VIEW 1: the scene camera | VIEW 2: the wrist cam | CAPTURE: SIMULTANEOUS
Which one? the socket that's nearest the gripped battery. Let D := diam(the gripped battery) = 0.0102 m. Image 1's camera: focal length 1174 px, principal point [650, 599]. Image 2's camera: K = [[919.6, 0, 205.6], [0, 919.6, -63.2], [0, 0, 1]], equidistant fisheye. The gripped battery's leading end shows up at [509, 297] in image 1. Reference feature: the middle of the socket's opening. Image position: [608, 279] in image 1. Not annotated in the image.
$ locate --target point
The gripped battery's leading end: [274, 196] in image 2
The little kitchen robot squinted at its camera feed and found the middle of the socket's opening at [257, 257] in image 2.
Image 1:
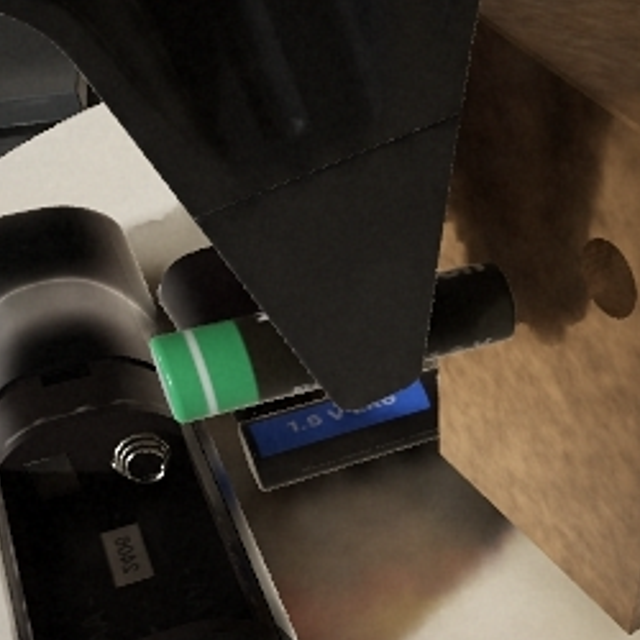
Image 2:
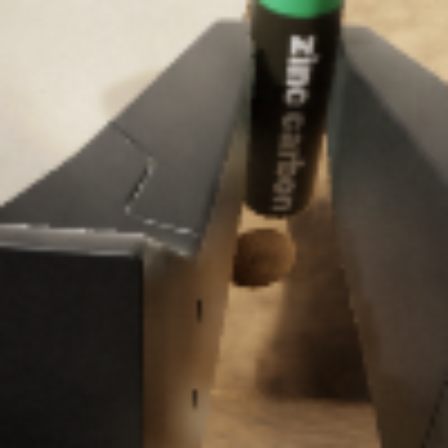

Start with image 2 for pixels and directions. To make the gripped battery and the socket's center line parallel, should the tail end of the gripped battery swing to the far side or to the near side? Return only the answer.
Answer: far side
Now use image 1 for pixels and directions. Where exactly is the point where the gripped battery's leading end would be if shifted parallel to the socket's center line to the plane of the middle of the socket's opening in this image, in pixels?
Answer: [584, 265]
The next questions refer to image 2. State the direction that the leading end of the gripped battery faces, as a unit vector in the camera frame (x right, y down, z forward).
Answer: [-0.03, 0.83, 0.55]
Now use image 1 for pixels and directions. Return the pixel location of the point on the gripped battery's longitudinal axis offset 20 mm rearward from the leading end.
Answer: [362, 333]
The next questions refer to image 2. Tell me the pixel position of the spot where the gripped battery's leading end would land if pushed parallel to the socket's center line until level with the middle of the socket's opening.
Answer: [290, 255]
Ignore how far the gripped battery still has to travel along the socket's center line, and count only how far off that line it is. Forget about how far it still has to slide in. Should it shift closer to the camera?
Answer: No
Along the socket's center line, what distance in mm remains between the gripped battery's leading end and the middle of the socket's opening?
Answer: 13.0 mm
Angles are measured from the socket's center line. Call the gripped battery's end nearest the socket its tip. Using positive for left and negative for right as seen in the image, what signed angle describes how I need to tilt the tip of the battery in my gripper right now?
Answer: -14.1°
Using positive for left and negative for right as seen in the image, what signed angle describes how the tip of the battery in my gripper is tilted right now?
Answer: 14.1°
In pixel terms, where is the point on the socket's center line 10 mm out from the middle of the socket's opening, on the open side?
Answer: [243, 213]
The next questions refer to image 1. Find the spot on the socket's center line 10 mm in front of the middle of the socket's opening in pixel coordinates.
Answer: [551, 304]
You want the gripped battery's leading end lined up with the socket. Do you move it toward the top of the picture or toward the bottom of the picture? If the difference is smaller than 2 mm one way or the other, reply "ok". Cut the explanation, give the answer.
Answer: down
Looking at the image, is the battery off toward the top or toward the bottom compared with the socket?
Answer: It's off toward the top of the image.
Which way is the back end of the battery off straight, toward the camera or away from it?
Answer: Away from the camera, by 11.6°.
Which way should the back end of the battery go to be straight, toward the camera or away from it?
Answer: Toward the camera, by 11.6°.
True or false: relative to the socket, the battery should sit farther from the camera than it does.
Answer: False
